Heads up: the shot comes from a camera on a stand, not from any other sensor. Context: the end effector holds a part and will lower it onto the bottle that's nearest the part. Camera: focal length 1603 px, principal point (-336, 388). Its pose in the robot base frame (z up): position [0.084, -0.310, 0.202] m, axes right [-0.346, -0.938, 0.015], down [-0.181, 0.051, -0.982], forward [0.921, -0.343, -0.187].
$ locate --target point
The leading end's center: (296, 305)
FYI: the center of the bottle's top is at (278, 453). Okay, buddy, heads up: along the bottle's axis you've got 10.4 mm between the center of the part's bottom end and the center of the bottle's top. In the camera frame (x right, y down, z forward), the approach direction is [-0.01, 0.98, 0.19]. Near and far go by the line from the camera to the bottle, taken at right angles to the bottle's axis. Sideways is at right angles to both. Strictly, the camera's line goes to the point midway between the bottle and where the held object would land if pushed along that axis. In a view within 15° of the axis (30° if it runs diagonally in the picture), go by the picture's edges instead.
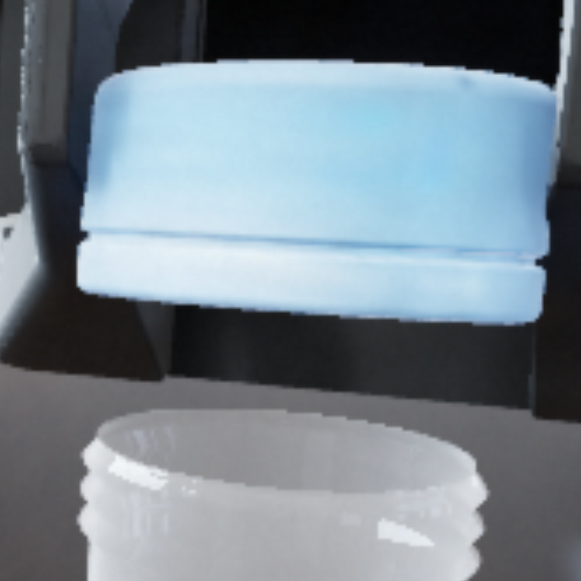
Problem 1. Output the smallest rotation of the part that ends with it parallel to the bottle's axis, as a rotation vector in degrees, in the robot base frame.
[-4, -3, 0]
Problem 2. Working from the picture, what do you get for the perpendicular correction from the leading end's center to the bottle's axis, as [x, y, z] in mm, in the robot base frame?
[-1.5, 1.8, 0.0]
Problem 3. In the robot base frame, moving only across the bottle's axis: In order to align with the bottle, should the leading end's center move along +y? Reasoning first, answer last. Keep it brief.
Move right ≈ -0.3 mm, along [-0.67, -0.74, 0.00]
Move farther from the camera ≈ -2.3 mm, along [0.74, -0.67, 0.00]
y: -0.3 × -0.74 + -2.3 × -0.67 = 1.8 mm
Answer: yes
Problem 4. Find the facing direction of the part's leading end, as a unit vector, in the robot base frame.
[-0.06, 0.07, -1.00]
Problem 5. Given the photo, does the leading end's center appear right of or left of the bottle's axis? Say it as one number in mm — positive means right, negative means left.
0.3
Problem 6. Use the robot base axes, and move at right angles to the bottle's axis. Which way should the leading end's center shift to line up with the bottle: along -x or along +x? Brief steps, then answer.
Move right ≈ -0.3 mm, along [-0.67, -0.74, 0.00]
Move farther from the camera ≈ -2.3 mm, along [0.74, -0.67, 0.00]
x: -0.3 × -0.67 + -2.3 × 0.74 = -1.5 mm
Answer: -x
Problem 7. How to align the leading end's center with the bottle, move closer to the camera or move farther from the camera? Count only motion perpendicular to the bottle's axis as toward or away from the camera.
closer
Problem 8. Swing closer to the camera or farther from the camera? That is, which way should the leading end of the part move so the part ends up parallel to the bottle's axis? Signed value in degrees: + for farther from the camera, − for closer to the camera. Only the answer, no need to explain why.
5
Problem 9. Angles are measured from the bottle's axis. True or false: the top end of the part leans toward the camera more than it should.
False
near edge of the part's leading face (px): (296, 312)
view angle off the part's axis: 88 degrees
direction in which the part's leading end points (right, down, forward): [-0.06, 0.99, 0.11]
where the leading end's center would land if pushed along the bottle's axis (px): (283, 447)
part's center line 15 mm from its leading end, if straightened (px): (315, 92)
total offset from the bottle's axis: 2.3 mm
